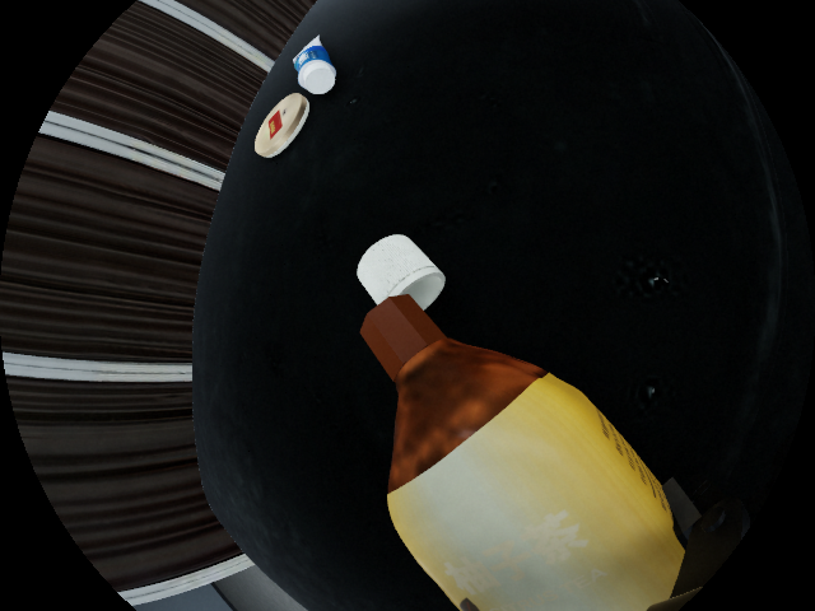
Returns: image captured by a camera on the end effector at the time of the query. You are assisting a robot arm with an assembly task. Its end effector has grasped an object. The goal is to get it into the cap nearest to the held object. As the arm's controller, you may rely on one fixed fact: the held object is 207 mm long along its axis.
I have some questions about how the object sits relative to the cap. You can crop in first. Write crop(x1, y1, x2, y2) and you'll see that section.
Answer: crop(210, 190, 560, 540)
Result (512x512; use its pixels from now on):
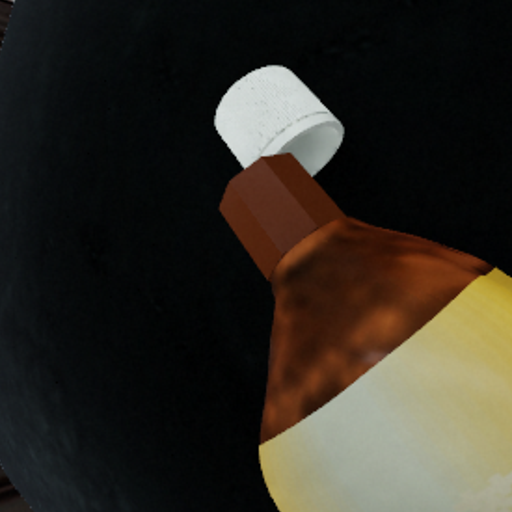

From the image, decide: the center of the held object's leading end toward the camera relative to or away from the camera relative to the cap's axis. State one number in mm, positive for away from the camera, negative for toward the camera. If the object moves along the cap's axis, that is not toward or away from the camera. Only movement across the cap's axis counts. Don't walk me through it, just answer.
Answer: -12.3

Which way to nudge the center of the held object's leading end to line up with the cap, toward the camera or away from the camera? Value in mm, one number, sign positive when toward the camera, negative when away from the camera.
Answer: -12.3

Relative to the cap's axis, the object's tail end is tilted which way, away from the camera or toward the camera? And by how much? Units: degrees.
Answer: toward, 6.0°

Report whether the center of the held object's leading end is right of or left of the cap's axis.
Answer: left

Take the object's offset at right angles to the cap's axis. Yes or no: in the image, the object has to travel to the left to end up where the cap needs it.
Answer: No
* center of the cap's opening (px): (303, 159)
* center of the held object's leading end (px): (260, 187)
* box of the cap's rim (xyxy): [266, 126, 338, 190]
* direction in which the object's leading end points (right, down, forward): [-0.56, -0.66, 0.50]
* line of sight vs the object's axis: 59.5°
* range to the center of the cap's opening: 11.5 cm
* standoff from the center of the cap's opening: 4.2 mm
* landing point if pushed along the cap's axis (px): (251, 175)
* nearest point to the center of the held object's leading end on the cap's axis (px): (312, 170)
